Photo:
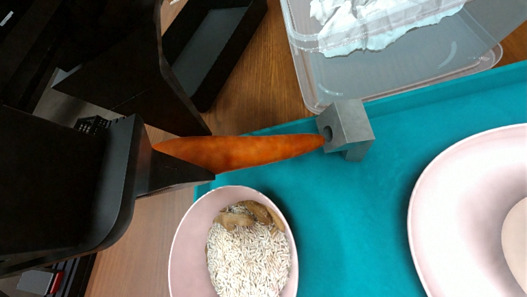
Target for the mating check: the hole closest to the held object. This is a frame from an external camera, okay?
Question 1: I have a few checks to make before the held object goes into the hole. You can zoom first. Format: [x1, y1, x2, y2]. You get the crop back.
[260, 90, 360, 190]
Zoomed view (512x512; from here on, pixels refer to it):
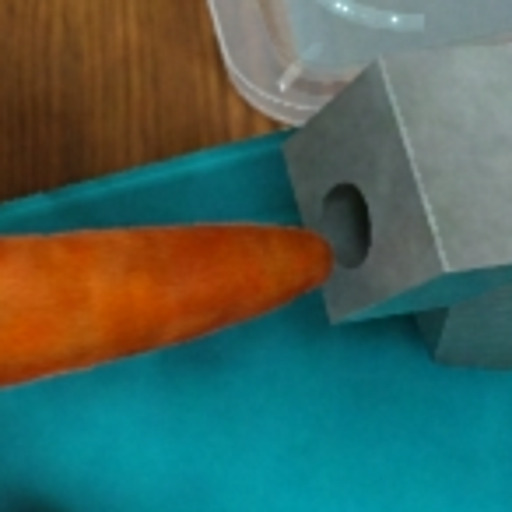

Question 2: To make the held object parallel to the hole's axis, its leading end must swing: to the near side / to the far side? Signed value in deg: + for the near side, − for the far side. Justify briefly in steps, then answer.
If it were straight, the held object would be seen about 56° from end-on
It's seen about 56° from end-on
Its tail end leans 56 - 56 = 0°
Final answer: 0

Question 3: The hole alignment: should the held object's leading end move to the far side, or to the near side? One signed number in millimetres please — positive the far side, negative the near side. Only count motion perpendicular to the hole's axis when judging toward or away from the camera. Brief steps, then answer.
Leading end at (330, 257), hole at (345, 226)
Gap along the axis ≈ 1.6 mm
Pushed straight in, it lands at (338, 256)
Its miss has a component of 10.7 px to the far side
Scale that way ≈ 3.81 px/mm
Offset = 10.7 / 3.81 = 2.8 mm
Final answer: -2.8

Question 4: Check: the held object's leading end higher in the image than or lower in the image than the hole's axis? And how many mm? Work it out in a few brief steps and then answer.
Leading end at (330, 257), hole at (345, 226)
Gap along the axis ≈ 1.6 mm
Pushed straight in, it lands at (338, 256)
Its miss has a component of 28.8 px toward the bottom of the picture
Scale that way ≈ 6.3 px/mm
Offset = 28.8 / 6.3 = 4.6 mm
Final answer: lower, 4.6 mm

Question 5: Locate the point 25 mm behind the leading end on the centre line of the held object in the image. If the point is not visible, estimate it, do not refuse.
(188, 275)

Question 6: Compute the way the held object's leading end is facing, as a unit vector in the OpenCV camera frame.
[0.96, -0.13, 0.23]

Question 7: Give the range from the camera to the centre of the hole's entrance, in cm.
14.5 cm

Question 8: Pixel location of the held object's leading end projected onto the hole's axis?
(337, 227)

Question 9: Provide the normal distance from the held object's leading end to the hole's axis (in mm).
5.4 mm

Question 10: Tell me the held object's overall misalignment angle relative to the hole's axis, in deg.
0°
